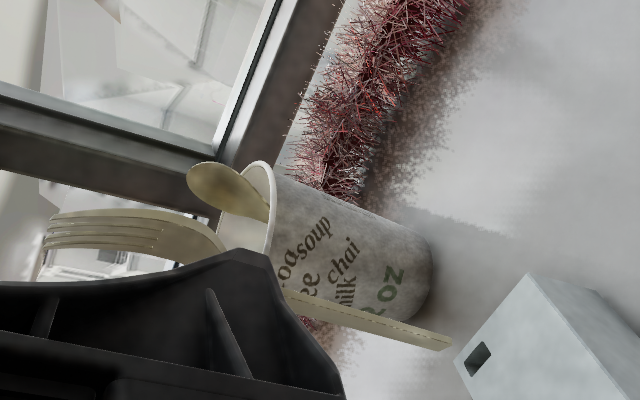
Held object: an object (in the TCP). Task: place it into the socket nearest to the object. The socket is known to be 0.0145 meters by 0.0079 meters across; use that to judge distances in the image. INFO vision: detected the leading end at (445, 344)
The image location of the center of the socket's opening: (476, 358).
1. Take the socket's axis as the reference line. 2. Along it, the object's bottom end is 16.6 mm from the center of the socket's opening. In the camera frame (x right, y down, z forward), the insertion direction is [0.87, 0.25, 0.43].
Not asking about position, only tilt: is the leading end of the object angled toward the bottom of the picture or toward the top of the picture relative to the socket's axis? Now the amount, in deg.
down, 5 degrees
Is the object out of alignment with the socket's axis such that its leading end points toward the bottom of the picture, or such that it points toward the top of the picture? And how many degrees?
down, 5 degrees
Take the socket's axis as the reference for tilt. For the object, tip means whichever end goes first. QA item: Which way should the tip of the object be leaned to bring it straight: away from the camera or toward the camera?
The tip should be leaned 3° away from the camera.
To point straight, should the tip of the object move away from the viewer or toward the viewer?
away
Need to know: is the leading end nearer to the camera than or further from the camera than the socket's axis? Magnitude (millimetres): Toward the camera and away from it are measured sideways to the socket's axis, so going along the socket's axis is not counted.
further, 1 mm
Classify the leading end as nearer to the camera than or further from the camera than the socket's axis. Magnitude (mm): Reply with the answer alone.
further, 1 mm
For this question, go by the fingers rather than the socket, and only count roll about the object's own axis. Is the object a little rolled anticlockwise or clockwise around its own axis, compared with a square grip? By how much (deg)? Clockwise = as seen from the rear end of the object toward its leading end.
clockwise, 24 degrees
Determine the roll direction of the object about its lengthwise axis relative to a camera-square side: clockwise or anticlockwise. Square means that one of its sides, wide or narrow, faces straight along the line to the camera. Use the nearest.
anticlockwise
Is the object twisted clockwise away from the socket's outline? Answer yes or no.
Yes
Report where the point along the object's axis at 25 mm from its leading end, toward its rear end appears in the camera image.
(393, 329)
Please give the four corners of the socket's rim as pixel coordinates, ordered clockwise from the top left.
(482, 339), (491, 354), (471, 378), (462, 362)
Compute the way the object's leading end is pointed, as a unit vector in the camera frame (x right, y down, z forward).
[0.87, 0.33, 0.36]
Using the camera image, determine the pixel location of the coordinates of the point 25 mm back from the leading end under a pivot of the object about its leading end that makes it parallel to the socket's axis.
(394, 336)
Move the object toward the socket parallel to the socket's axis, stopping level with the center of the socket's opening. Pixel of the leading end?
(476, 350)
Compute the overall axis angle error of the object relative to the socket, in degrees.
6 degrees
